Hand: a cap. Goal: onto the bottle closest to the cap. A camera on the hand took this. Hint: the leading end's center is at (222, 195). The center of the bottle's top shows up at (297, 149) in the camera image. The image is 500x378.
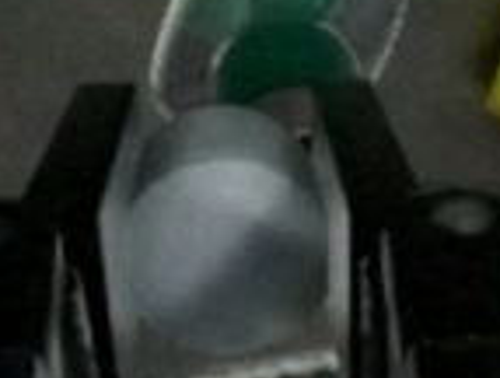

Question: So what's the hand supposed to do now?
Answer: Swing the cap's back end 15° away from the camera, pivoting on its leading end. Move the cap 9.5 mm right and 1.2 mm towards the camera. Then push it straight on.
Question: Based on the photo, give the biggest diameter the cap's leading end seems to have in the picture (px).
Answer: 193
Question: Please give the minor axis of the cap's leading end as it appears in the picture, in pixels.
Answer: 173
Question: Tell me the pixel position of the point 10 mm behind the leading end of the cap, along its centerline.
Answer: (224, 228)
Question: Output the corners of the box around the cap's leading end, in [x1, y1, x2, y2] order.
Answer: [126, 105, 319, 278]
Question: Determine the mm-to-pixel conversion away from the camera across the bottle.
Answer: 6.5
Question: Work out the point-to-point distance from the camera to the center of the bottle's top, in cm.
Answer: 12.2 cm
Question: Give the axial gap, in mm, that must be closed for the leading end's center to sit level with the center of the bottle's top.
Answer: 6.5 mm
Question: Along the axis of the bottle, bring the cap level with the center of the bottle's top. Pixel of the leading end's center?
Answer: (221, 164)
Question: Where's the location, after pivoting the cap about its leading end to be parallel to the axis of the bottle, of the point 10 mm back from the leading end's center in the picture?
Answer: (225, 248)
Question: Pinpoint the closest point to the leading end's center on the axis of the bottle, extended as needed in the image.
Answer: (302, 179)
